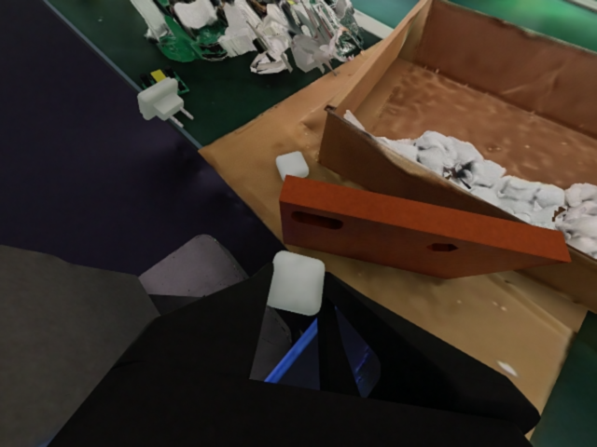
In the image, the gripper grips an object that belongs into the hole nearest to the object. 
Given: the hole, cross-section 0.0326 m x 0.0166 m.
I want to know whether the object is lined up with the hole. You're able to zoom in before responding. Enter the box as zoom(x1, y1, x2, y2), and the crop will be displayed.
zoom(240, 180, 410, 350)
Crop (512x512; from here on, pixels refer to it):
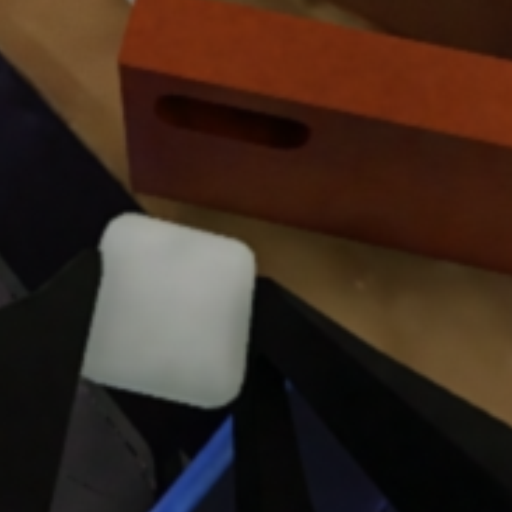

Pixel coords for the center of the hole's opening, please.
(230,123)

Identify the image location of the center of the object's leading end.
(182,232)

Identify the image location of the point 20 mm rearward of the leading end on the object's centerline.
(163,334)

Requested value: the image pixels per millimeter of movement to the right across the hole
4.9

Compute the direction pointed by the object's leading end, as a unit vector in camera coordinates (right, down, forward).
[0.17, -0.83, 0.54]

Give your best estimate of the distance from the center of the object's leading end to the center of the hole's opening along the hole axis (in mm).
23.6

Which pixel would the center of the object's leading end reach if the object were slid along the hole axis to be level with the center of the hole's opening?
(205,124)

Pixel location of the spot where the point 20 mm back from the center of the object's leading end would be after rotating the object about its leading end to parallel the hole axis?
(159,336)

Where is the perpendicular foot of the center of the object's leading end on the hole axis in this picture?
(209,234)

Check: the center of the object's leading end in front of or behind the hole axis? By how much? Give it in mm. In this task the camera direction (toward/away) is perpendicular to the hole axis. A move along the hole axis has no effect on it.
3.5 mm behind

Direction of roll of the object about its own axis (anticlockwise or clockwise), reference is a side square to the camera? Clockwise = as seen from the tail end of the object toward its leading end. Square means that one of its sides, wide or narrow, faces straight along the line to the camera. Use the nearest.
clockwise

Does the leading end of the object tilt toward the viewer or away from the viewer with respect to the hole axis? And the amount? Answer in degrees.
11° away

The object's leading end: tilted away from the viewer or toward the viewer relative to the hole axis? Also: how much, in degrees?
11° away

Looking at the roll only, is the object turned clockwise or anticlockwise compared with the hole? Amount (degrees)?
9° clockwise

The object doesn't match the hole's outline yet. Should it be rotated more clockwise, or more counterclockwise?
It should be rotated more counterclockwise.

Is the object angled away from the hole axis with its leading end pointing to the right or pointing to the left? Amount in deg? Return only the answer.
2° left

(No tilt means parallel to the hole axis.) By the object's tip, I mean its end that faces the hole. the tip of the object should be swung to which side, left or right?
right

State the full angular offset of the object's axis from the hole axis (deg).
11
